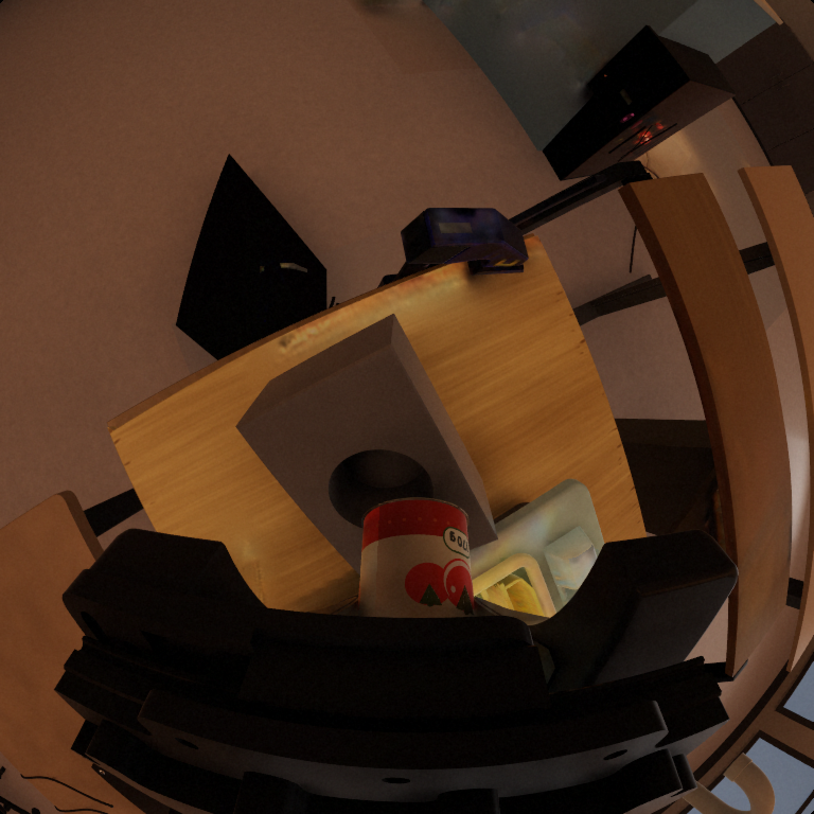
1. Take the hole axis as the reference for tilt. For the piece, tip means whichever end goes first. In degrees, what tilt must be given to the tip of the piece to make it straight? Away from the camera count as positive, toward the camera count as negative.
+19°
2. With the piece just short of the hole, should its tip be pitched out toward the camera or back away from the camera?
Back away from the camera
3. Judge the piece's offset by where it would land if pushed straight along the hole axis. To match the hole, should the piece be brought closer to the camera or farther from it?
Closer
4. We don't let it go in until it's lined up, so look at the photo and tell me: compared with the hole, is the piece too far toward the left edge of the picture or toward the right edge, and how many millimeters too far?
Toward the right edge, 15.5 mm
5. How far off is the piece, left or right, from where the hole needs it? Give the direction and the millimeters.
15.5 mm right
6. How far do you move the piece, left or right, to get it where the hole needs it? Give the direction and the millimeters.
15.5 mm left
